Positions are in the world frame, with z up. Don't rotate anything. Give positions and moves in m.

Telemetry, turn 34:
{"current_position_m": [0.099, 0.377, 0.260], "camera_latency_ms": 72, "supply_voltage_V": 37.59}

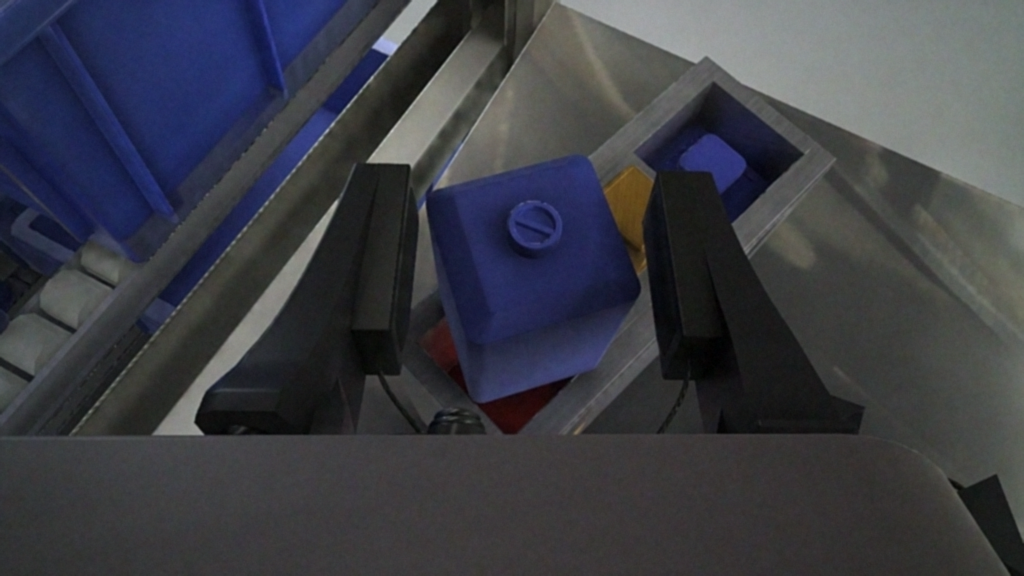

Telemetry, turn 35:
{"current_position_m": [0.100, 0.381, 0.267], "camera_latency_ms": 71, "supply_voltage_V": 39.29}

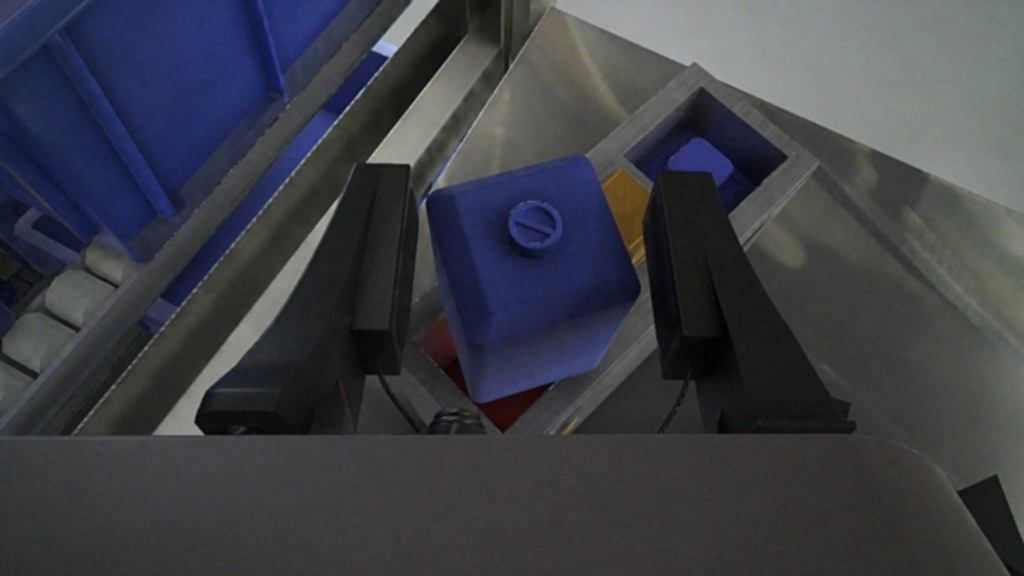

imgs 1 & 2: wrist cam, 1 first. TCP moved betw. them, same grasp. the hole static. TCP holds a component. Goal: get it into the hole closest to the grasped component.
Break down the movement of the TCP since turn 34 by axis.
[0.001, 0.004, 0.007]
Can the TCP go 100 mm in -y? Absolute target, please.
[0.100, 0.281, 0.267]
